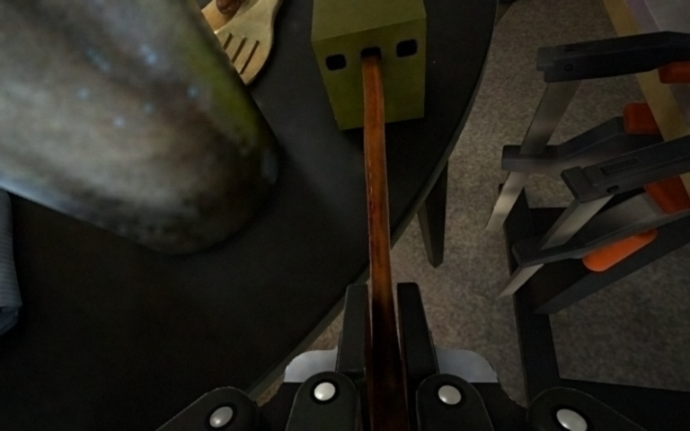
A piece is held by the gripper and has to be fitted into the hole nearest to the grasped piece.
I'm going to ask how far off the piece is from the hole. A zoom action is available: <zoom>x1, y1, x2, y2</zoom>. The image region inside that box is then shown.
<zoom>310, 20, 410, 120</zoom>
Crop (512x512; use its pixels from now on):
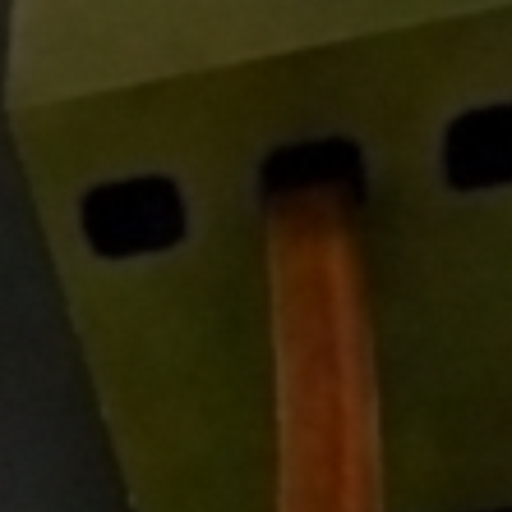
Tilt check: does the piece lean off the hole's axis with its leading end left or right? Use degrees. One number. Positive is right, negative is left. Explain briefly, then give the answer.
Leading end at (310, 204)
30 mm back along its center line: (322, 402)
If it were straight, that would be at (325, 399)
The difference has a component of 3.6 px left
At about 10.23 px/mm, that's 3.6 / 10.23 = 0.4 mm
Its rear end leans asin(0.4 / 30) = 1° that way, so its leading end points right
Answer: +1
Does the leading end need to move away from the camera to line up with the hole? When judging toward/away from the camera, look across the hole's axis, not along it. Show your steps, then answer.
Leading end at (310, 204), hole at (311, 182)
Gap along the axis ≈ 0.6 mm
Pushed straight in, it lands at (310, 200)
Its miss has a component of 17.8 px away from the camera
Scale that way ≈ 8.5 px/mm
Offset = 17.8 / 8.5 = 2.1 mm
Answer: no
